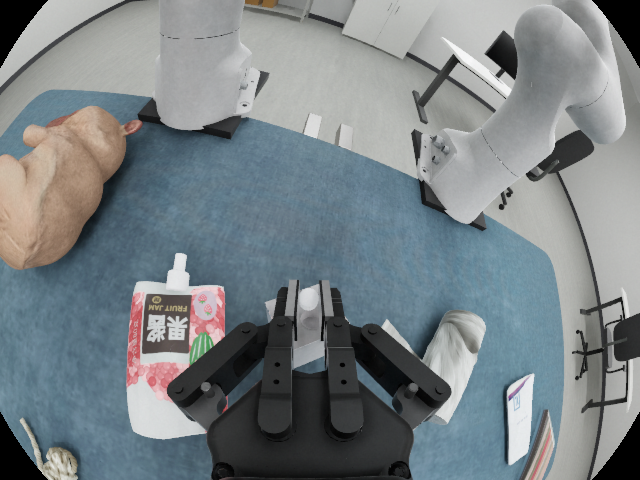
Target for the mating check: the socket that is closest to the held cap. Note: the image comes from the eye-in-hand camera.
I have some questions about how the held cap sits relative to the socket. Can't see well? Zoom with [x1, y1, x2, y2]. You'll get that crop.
[270, 250, 370, 350]
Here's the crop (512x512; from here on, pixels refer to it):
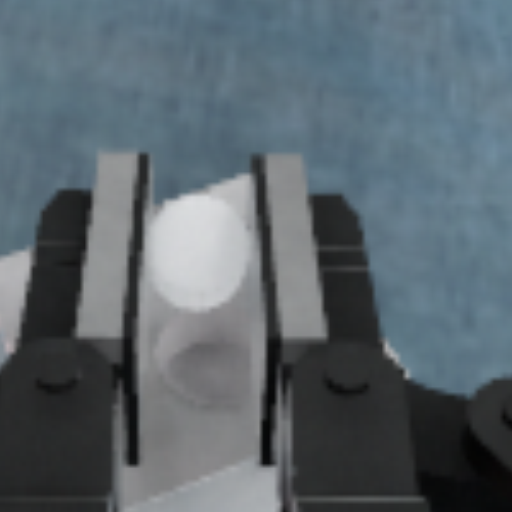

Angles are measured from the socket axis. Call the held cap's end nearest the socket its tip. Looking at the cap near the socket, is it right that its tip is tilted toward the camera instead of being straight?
No

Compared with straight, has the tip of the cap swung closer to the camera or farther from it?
farther

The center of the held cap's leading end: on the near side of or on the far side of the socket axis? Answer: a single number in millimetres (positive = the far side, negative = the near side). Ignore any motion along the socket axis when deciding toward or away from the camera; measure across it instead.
6.7

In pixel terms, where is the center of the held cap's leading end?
[196, 265]

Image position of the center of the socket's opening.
[217, 352]

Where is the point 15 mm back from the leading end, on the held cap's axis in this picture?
[198, 247]

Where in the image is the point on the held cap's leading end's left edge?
[150, 263]

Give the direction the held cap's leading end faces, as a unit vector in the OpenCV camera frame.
[-0.06, 0.40, 0.91]

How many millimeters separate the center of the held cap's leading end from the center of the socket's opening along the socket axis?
13.0 mm

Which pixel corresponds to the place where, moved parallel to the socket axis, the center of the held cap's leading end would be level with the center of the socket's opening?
[195, 315]
